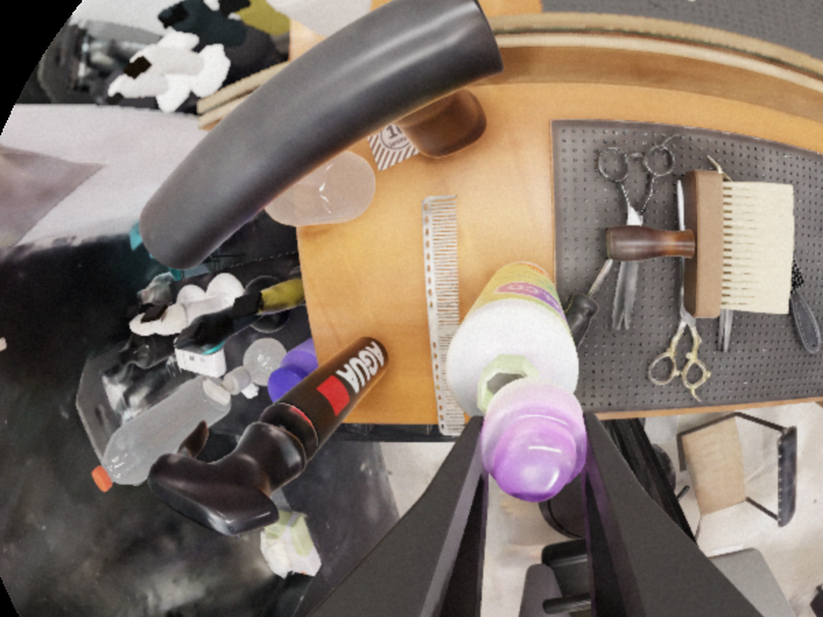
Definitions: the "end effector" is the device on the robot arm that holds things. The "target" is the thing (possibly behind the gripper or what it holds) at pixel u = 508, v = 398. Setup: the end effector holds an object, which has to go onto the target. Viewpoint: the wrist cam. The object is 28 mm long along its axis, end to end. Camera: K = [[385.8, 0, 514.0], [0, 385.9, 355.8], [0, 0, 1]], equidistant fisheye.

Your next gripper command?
Shift the object 9 mm to the left and 4 mm away from the viewer. Then slide it straight on.
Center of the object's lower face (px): (534, 419)
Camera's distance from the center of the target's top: 13.0 cm
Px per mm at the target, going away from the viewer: 2.7
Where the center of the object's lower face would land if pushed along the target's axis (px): (534, 389)
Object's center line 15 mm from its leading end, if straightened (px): (534, 448)
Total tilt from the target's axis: 1 degree
